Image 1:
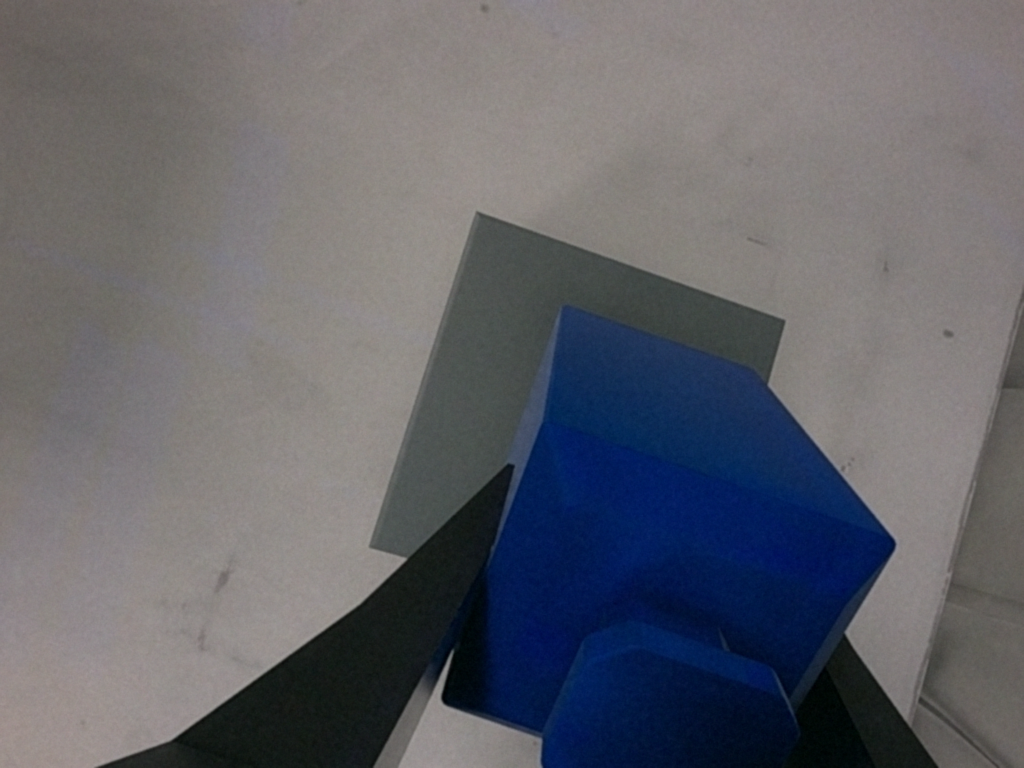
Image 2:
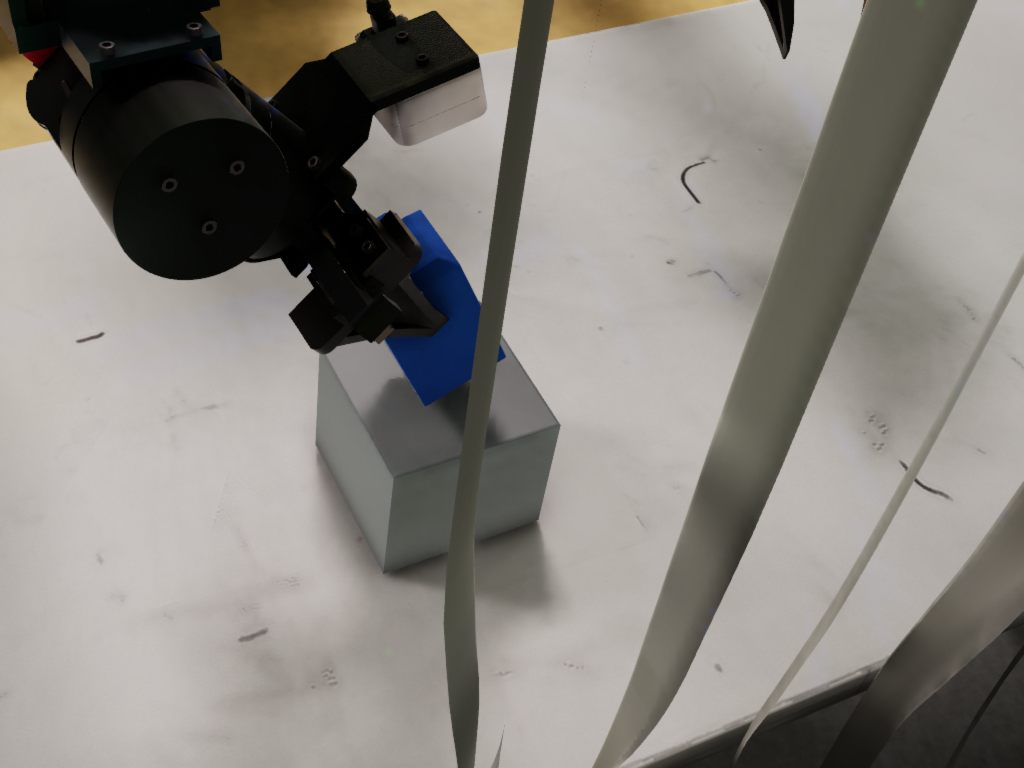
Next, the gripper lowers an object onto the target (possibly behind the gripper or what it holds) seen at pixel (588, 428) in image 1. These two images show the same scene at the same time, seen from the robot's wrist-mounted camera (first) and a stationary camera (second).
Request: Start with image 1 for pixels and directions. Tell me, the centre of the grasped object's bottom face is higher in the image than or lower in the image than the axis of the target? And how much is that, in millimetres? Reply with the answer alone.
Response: higher, 1.1 mm
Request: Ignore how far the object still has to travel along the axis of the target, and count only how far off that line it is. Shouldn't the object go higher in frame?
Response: No
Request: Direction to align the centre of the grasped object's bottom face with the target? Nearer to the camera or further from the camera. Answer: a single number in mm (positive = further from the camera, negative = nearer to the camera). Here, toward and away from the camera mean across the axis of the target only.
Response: -1.4
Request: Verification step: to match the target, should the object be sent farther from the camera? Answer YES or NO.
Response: NO
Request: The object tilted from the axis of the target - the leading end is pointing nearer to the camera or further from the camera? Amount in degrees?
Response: further, 12 degrees
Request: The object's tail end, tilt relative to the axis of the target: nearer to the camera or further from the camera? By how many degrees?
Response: nearer, 12 degrees
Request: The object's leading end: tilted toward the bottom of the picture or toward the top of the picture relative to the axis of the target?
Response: up
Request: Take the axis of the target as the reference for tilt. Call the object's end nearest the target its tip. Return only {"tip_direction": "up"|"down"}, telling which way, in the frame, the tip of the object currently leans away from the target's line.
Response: {"tip_direction": "up"}
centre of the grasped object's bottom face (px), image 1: (621, 428)
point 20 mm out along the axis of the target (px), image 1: (610, 431)
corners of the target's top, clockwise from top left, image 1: (475, 208), (788, 319), (698, 641), (366, 549)
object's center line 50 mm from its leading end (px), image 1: (638, 547)
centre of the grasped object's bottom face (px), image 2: (446, 353)
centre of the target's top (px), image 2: (439, 384)
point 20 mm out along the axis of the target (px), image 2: (442, 357)
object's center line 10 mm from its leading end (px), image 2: (440, 341)
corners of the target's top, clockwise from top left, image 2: (318, 344), (480, 299), (561, 424), (393, 478)
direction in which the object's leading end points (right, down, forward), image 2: [0.29, 0.57, 0.76]
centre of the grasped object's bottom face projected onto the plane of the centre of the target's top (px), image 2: (442, 385)
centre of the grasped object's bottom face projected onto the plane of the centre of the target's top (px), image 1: (594, 424)
